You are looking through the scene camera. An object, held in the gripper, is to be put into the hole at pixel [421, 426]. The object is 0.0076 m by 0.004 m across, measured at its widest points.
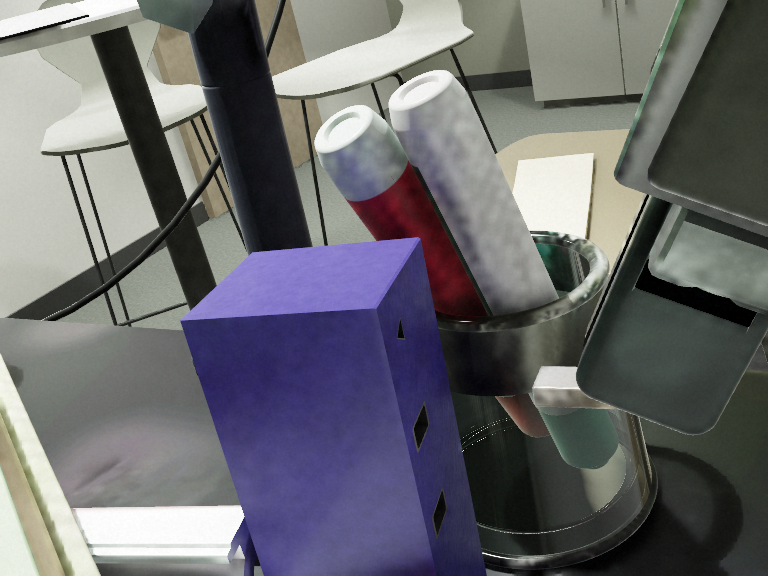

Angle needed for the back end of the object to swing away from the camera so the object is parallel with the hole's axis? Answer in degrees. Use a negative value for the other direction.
4
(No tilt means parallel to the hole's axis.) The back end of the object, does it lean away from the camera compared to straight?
No
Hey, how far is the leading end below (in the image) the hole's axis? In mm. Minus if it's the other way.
-6.8
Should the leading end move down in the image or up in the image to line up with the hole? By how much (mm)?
6.8 mm down
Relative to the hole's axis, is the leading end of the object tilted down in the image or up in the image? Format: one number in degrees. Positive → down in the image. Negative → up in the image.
-3
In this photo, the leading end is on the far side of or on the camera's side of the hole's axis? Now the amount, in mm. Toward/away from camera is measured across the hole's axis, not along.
6.4 mm to the camera's side
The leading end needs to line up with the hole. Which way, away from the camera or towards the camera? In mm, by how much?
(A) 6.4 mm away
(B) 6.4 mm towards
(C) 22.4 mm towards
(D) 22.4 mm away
A
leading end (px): (537, 385)
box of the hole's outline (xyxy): [413, 403, 428, 449]
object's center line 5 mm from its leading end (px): (566, 386)
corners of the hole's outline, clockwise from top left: (424, 403), (428, 424), (418, 449), (413, 428)
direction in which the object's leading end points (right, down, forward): [-0.92, 0.02, 0.40]
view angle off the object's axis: 77°
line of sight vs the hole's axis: 73°
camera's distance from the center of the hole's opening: 15.9 cm
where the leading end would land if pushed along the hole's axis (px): (409, 389)
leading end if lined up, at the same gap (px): (544, 424)
